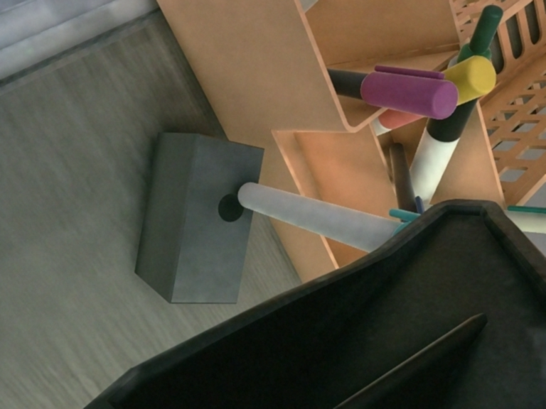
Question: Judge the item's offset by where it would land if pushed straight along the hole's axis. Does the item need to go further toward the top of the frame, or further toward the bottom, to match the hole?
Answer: Further toward the bottom

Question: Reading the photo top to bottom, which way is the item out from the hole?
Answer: Toward the top

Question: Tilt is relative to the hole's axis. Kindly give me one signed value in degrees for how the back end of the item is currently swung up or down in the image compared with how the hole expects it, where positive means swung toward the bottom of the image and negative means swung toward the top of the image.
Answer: +2°

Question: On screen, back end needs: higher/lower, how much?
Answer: Higher, 2°

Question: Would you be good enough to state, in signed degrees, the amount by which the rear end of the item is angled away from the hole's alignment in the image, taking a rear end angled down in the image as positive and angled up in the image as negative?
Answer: +2°

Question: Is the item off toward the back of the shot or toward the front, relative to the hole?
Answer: Toward the back

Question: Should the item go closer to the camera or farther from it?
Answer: Closer
